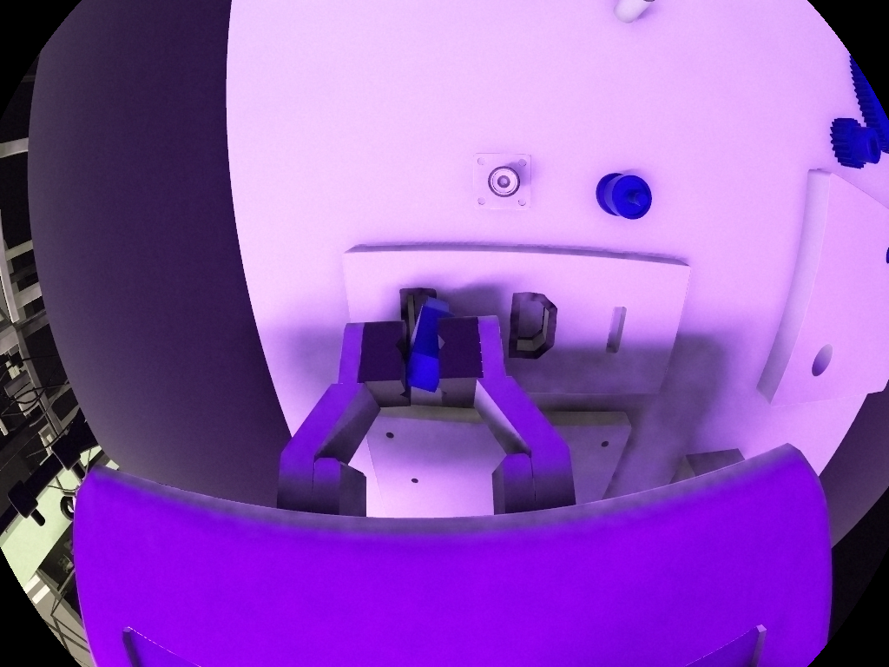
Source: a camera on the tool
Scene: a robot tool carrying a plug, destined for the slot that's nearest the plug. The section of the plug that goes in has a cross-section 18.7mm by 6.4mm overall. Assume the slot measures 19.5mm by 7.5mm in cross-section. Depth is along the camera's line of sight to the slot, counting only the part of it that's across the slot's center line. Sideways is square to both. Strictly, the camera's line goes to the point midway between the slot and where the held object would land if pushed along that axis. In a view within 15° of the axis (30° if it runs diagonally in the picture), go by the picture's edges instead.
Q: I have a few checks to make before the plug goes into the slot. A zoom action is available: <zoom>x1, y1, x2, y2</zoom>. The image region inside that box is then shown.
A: <zoom>350, 240, 510, 400</zoom>
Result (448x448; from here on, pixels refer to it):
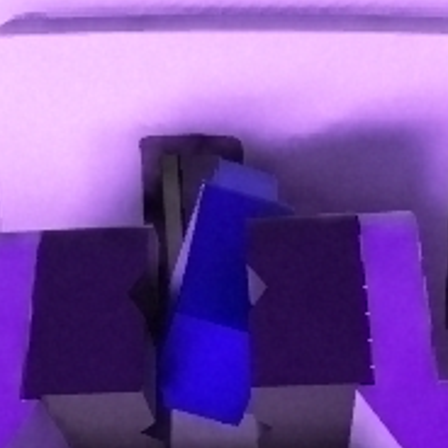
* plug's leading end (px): (221, 239)
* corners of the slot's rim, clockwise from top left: (158, 153), (222, 154), (229, 305), (169, 303)
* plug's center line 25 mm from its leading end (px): (209, 360)
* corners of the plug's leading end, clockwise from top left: (219, 157), (275, 175), (223, 315), (171, 300)
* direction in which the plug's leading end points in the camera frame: [0.00, -0.45, 0.89]
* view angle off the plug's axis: 26°
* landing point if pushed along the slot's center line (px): (228, 224)
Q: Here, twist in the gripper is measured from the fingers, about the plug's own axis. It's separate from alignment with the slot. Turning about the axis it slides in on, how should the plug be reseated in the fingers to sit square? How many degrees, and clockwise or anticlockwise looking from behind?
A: 21 degrees anticlockwise
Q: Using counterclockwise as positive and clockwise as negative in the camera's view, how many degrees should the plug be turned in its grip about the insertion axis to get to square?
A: +21°
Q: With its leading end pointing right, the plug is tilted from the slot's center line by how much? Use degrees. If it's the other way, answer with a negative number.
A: -7
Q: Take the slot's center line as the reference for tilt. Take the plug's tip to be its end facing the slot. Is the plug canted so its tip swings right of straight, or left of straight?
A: Left
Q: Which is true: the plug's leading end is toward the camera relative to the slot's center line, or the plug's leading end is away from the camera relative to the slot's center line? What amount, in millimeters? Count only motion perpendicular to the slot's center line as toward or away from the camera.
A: toward, 2.6 mm
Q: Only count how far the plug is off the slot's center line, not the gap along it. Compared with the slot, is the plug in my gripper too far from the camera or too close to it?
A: It's too close to the camera.
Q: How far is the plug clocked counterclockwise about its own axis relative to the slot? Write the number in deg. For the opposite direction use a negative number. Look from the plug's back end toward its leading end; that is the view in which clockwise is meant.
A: -20
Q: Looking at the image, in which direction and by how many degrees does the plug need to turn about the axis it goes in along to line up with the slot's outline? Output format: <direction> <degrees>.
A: counterclockwise 20
